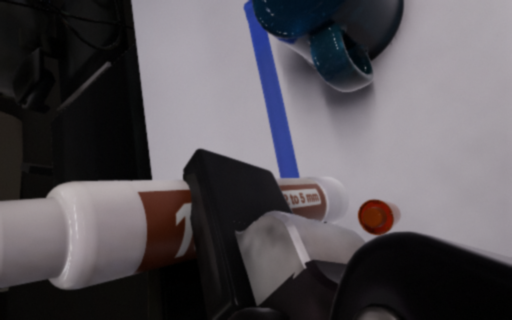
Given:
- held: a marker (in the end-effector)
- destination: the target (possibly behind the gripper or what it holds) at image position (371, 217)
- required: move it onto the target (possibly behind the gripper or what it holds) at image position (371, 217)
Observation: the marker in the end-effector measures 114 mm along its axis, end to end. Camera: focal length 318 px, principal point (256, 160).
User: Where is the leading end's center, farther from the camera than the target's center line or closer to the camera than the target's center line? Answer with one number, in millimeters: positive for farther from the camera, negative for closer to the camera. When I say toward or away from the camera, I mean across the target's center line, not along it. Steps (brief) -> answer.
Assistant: Leading end at (326, 200), target at (371, 217)
Gap along the axis ≈ 56.8 mm
Pushed straight on, it lands at (376, 196)
Its miss has a component of 9.1 px closer to the camera
Scale that way ≈ 1.92 px/mm
Offset = 9.1 / 1.92 = 4.7 mm
Answer: -4.7

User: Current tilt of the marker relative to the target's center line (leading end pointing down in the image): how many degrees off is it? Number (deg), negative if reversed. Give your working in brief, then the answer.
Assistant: Leading end at (326, 200)
50 mm back along its center line: (236, 212)
If it were straight, that would be at (239, 207)
The difference has a component of 4.1 px down in the image
At about 3.9 px/mm, that's 4.1 / 3.9 = 1.1 mm
Its back end leans asin(1.1 / 50) = 1° that way, so its leading end points up in the image
Answer: -1

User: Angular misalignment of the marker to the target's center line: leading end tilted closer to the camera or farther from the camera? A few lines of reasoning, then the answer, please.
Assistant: Leading end at (326, 200)
50 mm back along its center line: (236, 212)
If it were straight, that would be at (239, 207)
The difference has a component of 3.9 px farther from the camera
At about 2.9 px/mm, that's 3.9 / 2.9 = 1.3 mm
Its back end leans asin(1.3 / 50) = 1° that way, so its leading end points closer to the camera
Answer: closer

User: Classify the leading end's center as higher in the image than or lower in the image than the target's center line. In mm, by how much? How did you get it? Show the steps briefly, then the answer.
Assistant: Leading end at (326, 200), target at (371, 217)
Gap along the axis ≈ 56.8 mm
Pushed straight on, it lands at (376, 196)
Its miss has a component of 20.7 px up in the image
Scale that way ≈ 1.97 px/mm
Offset = 20.7 / 1.97 = 10.5 mm
Answer: higher, 10.5 mm
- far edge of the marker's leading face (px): (306, 204)
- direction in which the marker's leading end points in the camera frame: [0.64, 0.04, 0.77]
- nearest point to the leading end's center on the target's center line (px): (321, 229)
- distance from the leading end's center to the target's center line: 11.6 mm
